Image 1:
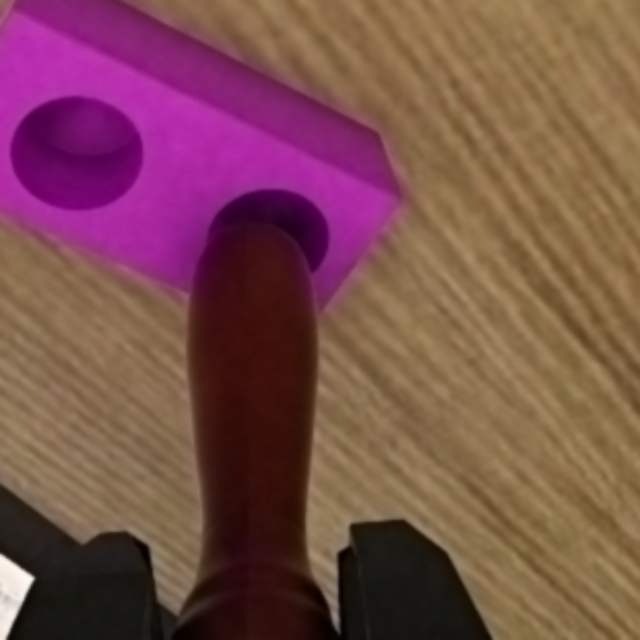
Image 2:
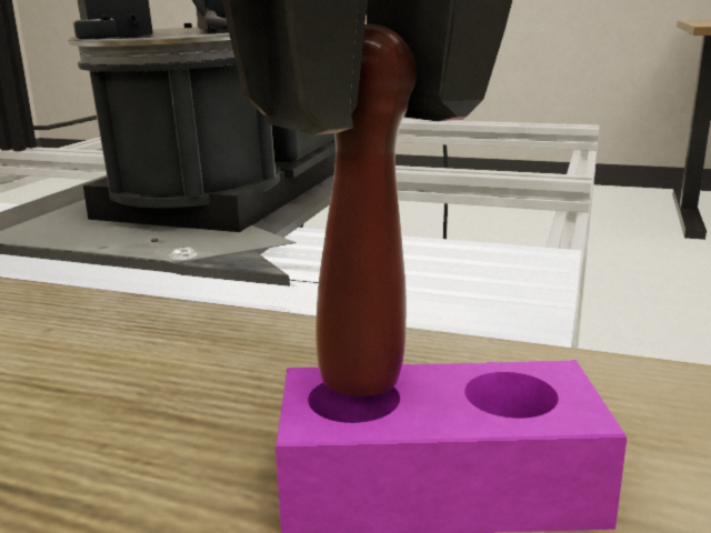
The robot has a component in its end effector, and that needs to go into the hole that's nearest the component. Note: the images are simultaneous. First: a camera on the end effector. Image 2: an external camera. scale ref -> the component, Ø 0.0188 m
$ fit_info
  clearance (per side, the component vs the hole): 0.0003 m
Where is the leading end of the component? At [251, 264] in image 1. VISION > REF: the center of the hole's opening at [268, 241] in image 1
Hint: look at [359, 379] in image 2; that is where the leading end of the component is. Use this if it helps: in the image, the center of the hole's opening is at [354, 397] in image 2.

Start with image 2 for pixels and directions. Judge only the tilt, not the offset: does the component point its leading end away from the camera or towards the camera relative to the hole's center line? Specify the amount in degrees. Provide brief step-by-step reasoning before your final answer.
Leading end at [359, 379]
50 mm back along its center line: [365, 145]
If it were straight, that would be at [355, 146]
The difference has a component of 1.8 px away from the camera
At about 0.96 px/mm, that's 1.8 / 0.96 = 1.9 mm
Its back end leans asin(1.9 / 50) = 2° that way, so its leading end points towards the camera
Final answer: Towards, 2°

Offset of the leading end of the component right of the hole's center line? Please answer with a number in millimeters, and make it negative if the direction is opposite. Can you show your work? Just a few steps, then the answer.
Leading end at [359, 379], hole at [354, 397]
Gap along the axis ≈ 2.6 mm
Pushed straight in, it lands at [359, 390]
Its miss has a component of 5.8 px right
Scale that way ≈ 4.69 px/mm
Offset = 5.8 / 4.69 = 1.2 mm
Final answer: +1.2

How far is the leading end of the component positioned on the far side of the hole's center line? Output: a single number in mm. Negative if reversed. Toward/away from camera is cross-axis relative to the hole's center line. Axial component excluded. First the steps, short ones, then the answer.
Image 2: leading end at [359, 379], hole at [354, 397]
Image 1: leading end at [251, 264], hole at [268, 241]
Let g be the gap along the axis, d the offset away from image 2's camera, and s the offset to the right in image 2
s ≈ 1.2 mm
In image 2 it looks 3.9 mm out along the axis: 0.86 g + 0.5 d = 3.9
In image 1 it looks -3.0 mm across the axis (right is positive): -0.61 d - 0.79 s = -3.0
Solving: g = 2.6 mm, d = 3.4 mm
Final answer: +3.4

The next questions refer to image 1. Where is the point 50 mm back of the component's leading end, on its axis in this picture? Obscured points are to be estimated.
[254, 557]

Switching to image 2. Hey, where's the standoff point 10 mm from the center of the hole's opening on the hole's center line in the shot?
[353, 355]

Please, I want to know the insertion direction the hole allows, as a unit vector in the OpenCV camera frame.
[0.02, 0.94, 0.34]

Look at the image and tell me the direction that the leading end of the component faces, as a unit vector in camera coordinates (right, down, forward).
[-0.02, 0.95, 0.30]

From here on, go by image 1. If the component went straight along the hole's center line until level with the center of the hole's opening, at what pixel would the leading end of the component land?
[250, 253]
